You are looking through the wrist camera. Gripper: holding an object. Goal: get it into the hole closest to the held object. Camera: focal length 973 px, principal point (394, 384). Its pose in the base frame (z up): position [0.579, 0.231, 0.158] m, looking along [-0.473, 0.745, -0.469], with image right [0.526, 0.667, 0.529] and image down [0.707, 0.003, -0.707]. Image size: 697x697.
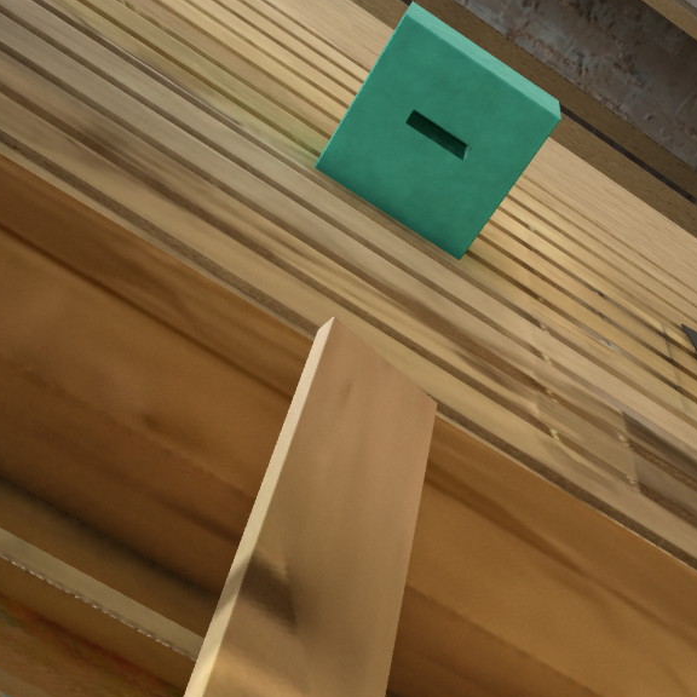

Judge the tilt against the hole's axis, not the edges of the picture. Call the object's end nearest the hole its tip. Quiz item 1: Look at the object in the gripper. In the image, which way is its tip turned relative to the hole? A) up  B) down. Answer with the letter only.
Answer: A
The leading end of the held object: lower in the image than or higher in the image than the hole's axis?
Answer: Higher
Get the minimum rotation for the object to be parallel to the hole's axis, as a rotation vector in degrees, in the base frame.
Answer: [-6, -6, -3]
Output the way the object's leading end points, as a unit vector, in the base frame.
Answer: [-0.72, 0.67, 0.15]
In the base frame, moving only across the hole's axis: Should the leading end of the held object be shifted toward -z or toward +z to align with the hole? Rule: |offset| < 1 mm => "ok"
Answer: -z
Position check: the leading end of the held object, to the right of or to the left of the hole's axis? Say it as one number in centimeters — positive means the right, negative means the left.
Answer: 0.52
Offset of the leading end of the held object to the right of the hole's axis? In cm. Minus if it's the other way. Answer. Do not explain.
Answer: 0.52
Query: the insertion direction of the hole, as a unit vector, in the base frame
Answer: [-0.70, 0.72, 0.00]
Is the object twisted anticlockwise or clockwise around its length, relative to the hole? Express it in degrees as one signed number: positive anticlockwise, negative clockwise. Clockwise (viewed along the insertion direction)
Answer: -11
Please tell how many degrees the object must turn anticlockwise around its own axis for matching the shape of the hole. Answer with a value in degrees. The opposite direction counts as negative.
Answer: 11
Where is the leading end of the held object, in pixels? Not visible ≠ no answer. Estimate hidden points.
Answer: (378, 366)
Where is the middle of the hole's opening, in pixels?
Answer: (438, 135)
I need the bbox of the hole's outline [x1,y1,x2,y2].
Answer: [405, 109, 472, 161]
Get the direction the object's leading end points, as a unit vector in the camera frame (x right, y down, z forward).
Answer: [0.15, -0.62, 0.77]
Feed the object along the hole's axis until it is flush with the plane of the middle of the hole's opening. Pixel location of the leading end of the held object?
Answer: (451, 93)
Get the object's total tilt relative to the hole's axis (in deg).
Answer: 9
